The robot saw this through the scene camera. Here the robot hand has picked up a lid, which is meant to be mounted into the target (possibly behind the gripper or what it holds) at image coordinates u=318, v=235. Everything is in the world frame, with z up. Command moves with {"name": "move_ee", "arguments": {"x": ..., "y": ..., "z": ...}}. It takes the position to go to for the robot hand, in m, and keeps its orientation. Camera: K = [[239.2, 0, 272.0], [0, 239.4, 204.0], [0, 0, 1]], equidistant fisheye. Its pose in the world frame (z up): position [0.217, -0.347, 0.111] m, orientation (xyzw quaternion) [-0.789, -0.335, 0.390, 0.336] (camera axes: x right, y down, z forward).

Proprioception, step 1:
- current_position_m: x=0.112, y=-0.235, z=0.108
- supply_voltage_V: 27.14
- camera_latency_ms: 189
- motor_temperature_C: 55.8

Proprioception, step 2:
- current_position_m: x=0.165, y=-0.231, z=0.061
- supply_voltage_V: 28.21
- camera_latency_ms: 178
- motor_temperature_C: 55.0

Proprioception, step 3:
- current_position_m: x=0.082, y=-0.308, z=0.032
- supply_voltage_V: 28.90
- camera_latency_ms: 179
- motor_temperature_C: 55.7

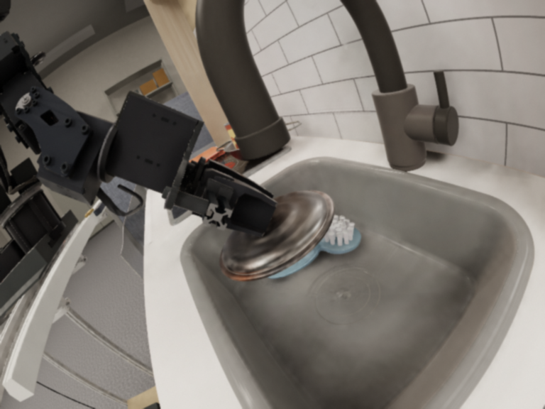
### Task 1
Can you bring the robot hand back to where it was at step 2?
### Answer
{"name": "move_ee", "arguments": {"x": 0.165, "y": -0.231, "z": 0.061}}

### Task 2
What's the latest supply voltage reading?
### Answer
28.90 V

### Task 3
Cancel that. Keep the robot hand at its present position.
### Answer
{"name": "move_ee", "arguments": {"x": 0.082, "y": -0.308, "z": 0.032}}

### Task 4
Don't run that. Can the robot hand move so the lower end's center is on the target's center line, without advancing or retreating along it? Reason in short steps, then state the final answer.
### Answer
Now at x=0.082, y=-0.308, z=0.032
Move by x=0.026, y=0.018, z=0.000
x: 0.082 + 0.026 = 0.108
y: -0.308 + 0.018 = -0.290
z: 0.032 + 0.000 = 0.032
Final answer: {"name": "move_ee", "arguments": {"x": 0.108, "y": -0.290, "z": 0.032}}
